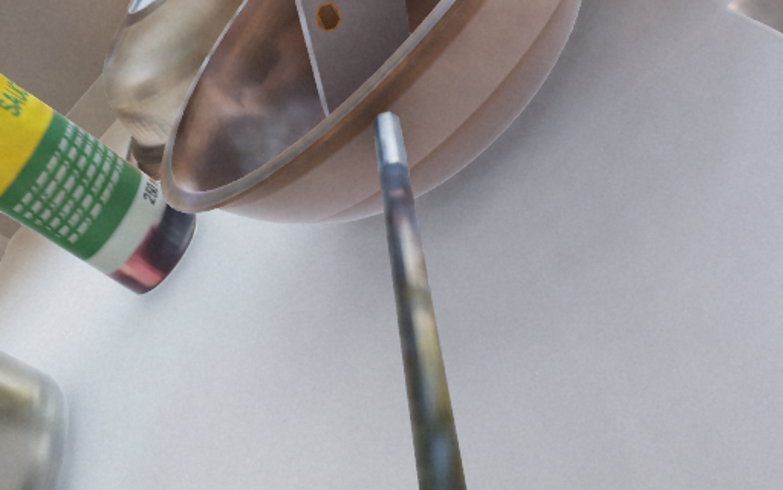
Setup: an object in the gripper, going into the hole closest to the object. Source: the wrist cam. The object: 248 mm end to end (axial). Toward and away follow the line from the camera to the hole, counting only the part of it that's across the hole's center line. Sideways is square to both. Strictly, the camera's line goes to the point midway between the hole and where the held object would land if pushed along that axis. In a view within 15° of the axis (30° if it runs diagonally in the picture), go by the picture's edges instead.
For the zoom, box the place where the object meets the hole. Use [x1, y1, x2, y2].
[240, 0, 480, 240]
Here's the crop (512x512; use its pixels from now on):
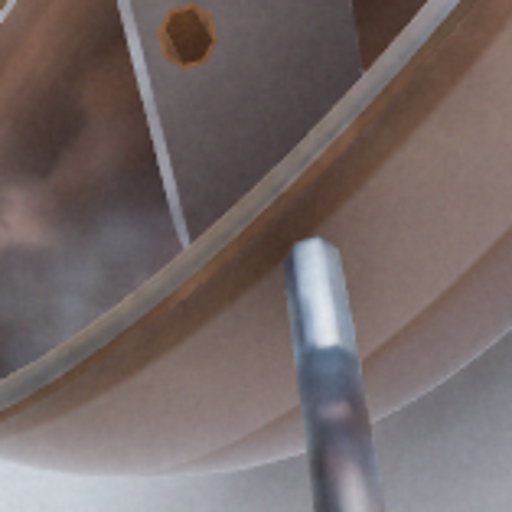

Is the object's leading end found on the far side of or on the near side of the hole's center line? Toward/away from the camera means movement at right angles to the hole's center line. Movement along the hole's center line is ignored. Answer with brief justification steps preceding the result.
Leading end at [312, 266], hole at [187, 36]
Gap along the axis ≈ 95.9 mm
Pushed straight in, it lands at [195, 56]
Its miss has a component of 20.9 px to the far side
Scale that way ≈ 5.72 px/mm
Offset = 20.9 / 5.72 = 3.7 mm
Answer: Far side

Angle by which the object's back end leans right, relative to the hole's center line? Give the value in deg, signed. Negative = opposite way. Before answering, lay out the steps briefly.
Leading end at [312, 266]
50 mm back along its center line: [344, 475]
If it were straight, that would be at [418, 457]
The difference has a component of 73.3 px left
At about 10.02 px/mm, that's 73.3 / 10.02 = 7.3 mm
Its back end leans asin(7.3 / 50) = 8° that way, so its leading end points right
Answer: -8
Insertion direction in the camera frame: [-0.22, -0.51, 0.83]
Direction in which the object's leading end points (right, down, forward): [-0.07, -0.55, 0.83]
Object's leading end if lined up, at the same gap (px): [302, 241]
